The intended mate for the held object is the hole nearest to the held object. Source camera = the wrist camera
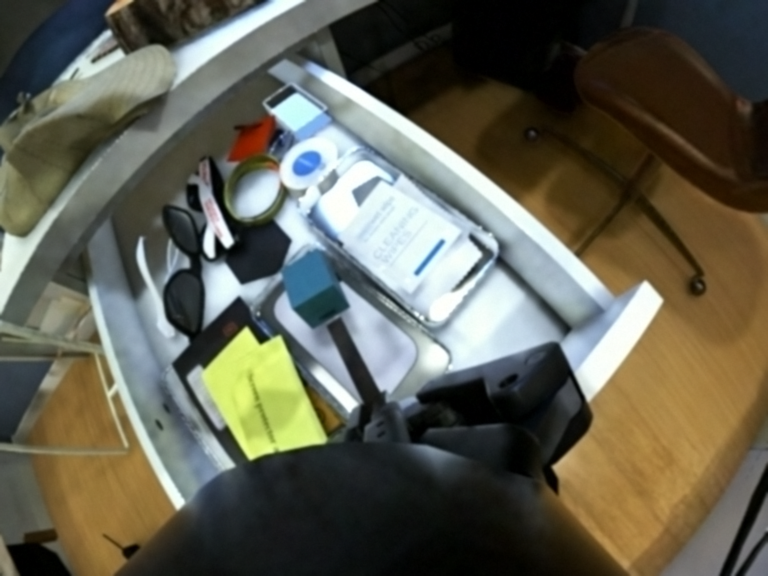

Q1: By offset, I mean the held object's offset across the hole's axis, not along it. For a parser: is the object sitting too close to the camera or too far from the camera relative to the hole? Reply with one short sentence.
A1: It is too close to the camera.
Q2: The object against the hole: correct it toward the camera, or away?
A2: away
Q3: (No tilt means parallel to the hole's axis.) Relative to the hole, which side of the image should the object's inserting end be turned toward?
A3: Right
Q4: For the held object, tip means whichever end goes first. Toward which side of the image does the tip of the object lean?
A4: Left
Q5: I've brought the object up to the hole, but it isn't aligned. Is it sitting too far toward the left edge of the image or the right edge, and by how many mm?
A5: The right edge, 2 mm
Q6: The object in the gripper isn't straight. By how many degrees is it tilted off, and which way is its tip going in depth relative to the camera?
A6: 5°, tip toward the camera
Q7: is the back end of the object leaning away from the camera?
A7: yes
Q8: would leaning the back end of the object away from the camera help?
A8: no
